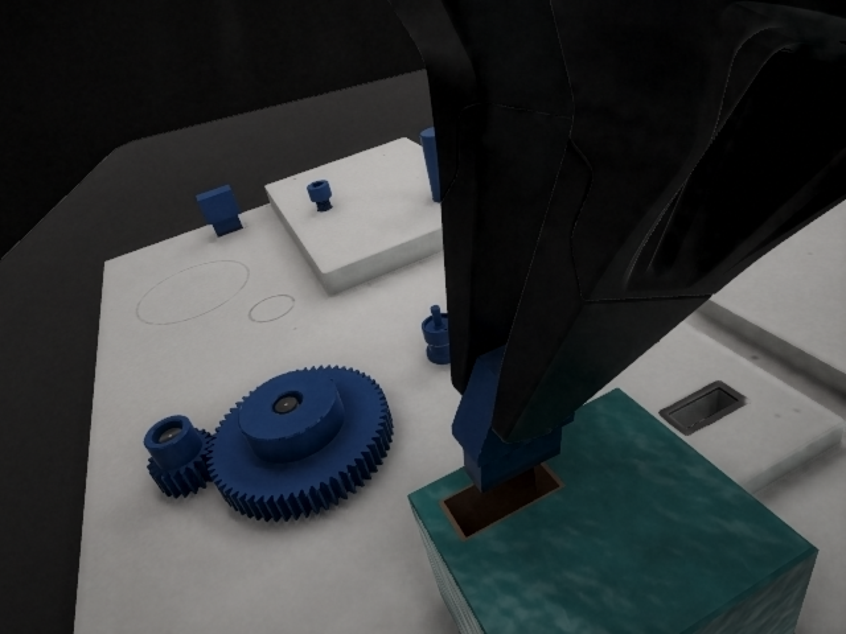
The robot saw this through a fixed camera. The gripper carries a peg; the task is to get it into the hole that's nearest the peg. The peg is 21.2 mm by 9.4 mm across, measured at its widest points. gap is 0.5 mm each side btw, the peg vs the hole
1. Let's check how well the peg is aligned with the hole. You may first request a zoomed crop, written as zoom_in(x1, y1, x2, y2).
zoom_in(400, 374, 660, 634)
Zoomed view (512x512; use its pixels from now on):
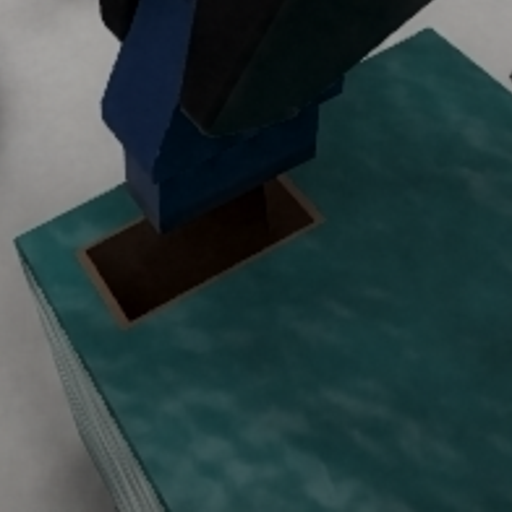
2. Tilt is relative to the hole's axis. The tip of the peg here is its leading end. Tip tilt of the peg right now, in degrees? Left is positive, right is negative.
+7°
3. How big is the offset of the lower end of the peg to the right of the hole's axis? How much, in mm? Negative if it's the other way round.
3.5
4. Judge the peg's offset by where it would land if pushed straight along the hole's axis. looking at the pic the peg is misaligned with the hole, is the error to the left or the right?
to the right
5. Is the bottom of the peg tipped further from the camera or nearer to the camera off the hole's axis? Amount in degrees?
2 degrees further
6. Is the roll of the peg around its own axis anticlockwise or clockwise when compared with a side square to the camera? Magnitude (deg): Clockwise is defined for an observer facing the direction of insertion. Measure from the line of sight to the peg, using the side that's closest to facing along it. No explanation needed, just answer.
35 degrees anticlockwise
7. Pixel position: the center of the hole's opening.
(198, 236)
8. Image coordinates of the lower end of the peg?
(221, 173)
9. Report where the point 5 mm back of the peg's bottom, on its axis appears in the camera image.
(221, 139)
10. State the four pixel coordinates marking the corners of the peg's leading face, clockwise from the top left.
(125, 189), (276, 116), (316, 156), (160, 235)
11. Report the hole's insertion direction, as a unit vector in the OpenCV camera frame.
[0.20, 0.80, 0.56]
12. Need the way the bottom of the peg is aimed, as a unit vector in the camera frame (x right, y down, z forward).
[0.08, 0.80, 0.59]
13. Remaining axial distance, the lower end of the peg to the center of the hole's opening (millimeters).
9.7 mm
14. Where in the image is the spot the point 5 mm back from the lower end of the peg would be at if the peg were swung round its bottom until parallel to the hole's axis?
(215, 139)
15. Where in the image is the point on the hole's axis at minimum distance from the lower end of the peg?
(186, 174)
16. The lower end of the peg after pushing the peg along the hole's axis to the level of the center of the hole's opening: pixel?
(232, 234)
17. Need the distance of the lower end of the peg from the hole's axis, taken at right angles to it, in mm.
3.5
